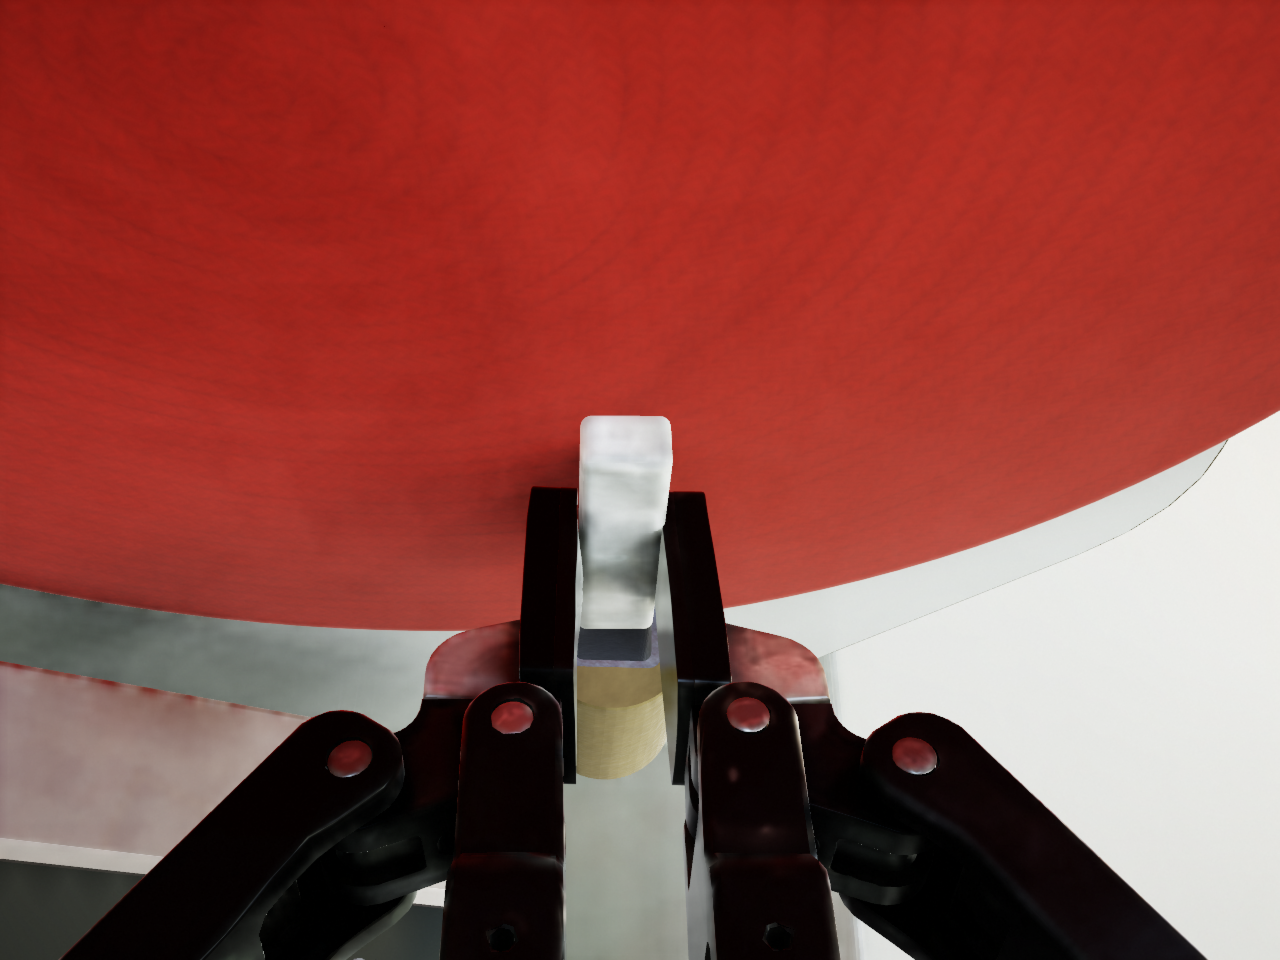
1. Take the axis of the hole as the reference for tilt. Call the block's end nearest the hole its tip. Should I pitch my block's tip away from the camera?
Yes.
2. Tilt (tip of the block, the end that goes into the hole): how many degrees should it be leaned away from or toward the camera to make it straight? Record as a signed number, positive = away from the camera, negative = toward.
5°
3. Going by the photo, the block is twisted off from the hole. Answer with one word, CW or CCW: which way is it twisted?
CCW
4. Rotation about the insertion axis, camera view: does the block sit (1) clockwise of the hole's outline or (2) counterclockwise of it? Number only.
2
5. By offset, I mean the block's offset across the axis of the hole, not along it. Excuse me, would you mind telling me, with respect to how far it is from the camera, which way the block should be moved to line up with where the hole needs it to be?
Farther from the camera
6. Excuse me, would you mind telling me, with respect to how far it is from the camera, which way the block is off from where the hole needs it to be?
Too near the camera
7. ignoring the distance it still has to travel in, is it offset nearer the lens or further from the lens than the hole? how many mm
nearer the lens, 3.2 mm
